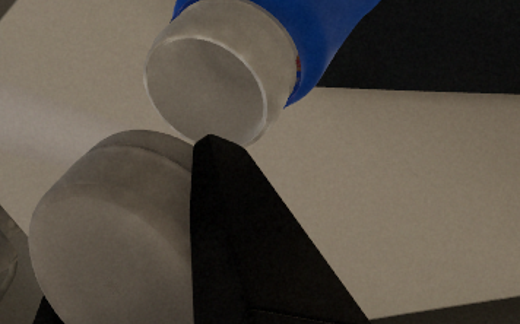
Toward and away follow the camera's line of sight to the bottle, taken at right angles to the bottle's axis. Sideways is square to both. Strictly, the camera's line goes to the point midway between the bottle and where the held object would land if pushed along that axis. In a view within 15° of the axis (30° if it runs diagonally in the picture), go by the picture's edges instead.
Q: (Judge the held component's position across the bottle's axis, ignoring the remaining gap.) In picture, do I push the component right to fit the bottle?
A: No
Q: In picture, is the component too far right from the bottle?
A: Yes
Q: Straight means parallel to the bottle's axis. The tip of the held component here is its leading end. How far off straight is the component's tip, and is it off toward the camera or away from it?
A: 9°, away from the camera
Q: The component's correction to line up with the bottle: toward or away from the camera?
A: Toward
